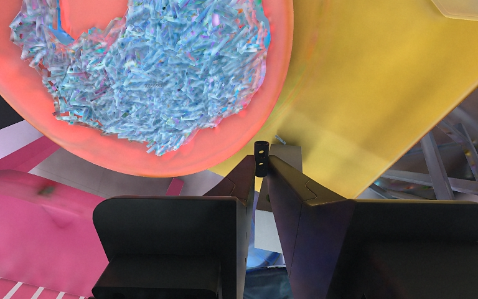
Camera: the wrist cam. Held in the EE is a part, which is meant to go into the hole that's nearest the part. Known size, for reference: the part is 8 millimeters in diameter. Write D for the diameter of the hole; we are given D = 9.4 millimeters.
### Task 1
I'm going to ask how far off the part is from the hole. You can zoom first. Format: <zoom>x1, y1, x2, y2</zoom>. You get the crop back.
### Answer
<zoom>210, 110, 320, 220</zoom>
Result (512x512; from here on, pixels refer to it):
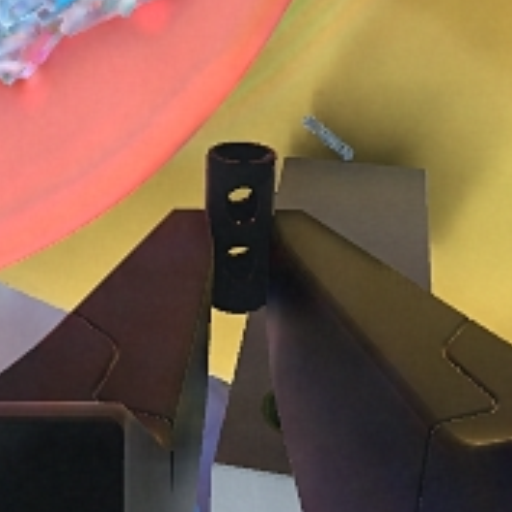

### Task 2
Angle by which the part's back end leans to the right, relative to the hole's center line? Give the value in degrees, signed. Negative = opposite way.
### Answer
0.0

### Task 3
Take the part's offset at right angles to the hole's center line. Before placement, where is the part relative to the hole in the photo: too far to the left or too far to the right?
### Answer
It's too far to the left.

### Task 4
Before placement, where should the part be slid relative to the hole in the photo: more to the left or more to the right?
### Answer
It should be slid more to the right.

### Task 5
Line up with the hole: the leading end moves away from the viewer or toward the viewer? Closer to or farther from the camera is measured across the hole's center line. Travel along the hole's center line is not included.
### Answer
Away

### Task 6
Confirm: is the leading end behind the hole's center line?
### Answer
No

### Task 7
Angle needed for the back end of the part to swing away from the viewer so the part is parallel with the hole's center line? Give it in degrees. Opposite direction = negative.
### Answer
-8.5

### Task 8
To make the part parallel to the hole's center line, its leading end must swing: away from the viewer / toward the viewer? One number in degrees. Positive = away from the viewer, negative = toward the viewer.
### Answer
+8.5
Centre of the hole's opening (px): [301, 410]
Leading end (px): [235, 300]
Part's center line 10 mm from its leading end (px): [238, 222]
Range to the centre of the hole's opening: 12.9 cm
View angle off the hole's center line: 47.6°
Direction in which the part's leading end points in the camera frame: [0.00, 0.93, 0.36]
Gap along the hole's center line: 20.3 mm
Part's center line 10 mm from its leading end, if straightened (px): [237, 228]
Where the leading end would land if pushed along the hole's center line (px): [230, 428]
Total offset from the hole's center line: 10.2 mm
